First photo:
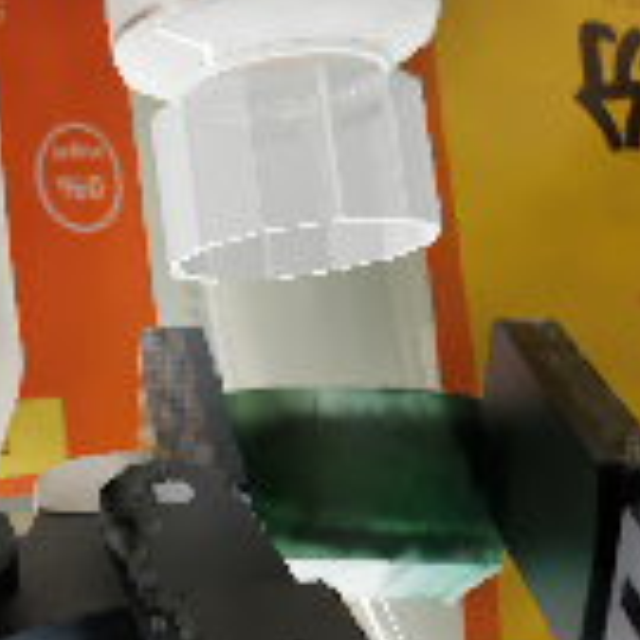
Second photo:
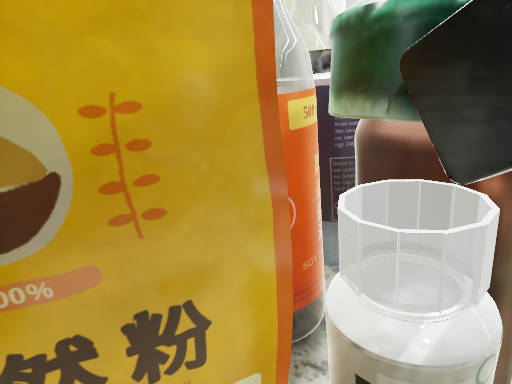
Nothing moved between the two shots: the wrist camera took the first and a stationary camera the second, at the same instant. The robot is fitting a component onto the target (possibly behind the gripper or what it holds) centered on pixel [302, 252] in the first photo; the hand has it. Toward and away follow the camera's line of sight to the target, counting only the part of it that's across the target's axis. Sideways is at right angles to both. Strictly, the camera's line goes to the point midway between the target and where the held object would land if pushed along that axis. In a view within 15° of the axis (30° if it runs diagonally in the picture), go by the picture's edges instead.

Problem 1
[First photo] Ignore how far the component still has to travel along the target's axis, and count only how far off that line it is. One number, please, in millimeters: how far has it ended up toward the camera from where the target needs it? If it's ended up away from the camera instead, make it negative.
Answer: +2 mm
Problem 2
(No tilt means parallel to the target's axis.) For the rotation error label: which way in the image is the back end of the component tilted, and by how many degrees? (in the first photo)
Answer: Left, 7°
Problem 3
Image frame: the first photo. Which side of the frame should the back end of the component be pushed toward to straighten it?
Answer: Right
